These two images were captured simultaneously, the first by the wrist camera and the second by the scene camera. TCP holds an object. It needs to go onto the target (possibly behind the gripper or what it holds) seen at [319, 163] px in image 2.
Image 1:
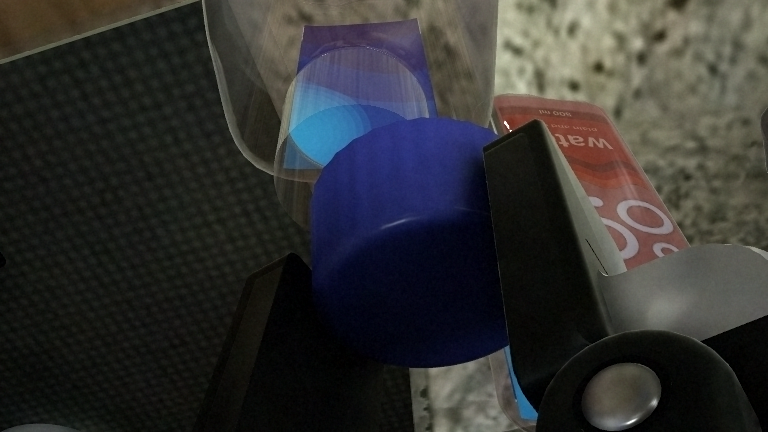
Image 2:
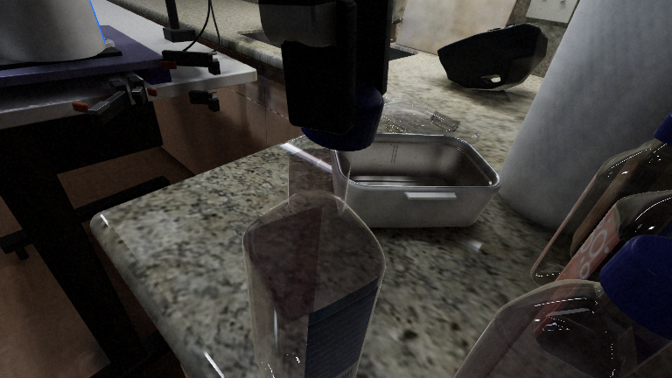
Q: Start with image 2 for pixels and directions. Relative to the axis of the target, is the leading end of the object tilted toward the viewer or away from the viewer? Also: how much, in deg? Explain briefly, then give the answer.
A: Leading end at (337, 128)
10 mm back along its center line: (342, 106)
If it were straight, that would be at (340, 105)
The difference has a component of 0.9 px toward the viewer
At about 0.97 px/mm, that's 0.9 / 0.97 = 0.9 mm
Its back end leans asin(0.9 / 10) = 5° that way, so its leading end points away from the viewer
So: away, 5 deg

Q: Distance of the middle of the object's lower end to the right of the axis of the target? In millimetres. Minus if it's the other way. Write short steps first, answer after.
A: Leading end at (337, 128), target at (319, 163)
Gap along the axis ≈ 12.6 mm
Pushed straight on, it lands at (335, 155)
Its miss has a component of 14.4 px to the right
Scale that way ≈ 2.38 px/mm
Offset = 14.4 / 2.38 = 6.1 mm
So: 6.1

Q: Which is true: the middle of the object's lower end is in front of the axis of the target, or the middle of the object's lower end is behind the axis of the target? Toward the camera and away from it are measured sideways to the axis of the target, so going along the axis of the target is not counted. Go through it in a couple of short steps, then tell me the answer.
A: Image 2: leading end at (337, 128), target at (319, 163)
Image 1: leading end at (422, 208), target at (356, 179)
Let g be the gap along the axis, d the offset away from image 2's camera, and s the offset to the right in image 2
s ≈ 6.0 mm
In image 2 it looks 14.6 mm out along the axis: 0.85 g + 0.52 d - 0.01 s = 14.6
In image 1 it looks 4.2 mm out along the axis: 0.54 g - 0.71 d + 0.44 s = 4.2
Solving: g = 12.7 mm, d = 7.5 mm
So: behind

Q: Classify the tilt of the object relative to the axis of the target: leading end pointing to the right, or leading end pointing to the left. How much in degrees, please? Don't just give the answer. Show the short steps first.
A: Leading end at (337, 128)
10 mm back along its center line: (342, 106)
If it were straight, that would be at (340, 105)
The difference has a component of 2.4 px to the right
At about 2.58 px/mm, that's 2.4 / 2.58 = 0.9 mm
Its back end leans asin(0.9 / 10) = 5° that way, so its leading end points to the left
So: left, 5 deg
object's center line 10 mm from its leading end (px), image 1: (430, 261)
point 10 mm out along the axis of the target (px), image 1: (356, 216)
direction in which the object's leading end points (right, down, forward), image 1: [-0.06, -0.69, 0.72]
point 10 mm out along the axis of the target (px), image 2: (321, 141)
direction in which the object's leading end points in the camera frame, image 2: [-0.18, 0.73, 0.65]
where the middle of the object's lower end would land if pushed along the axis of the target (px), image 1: (415, 161)
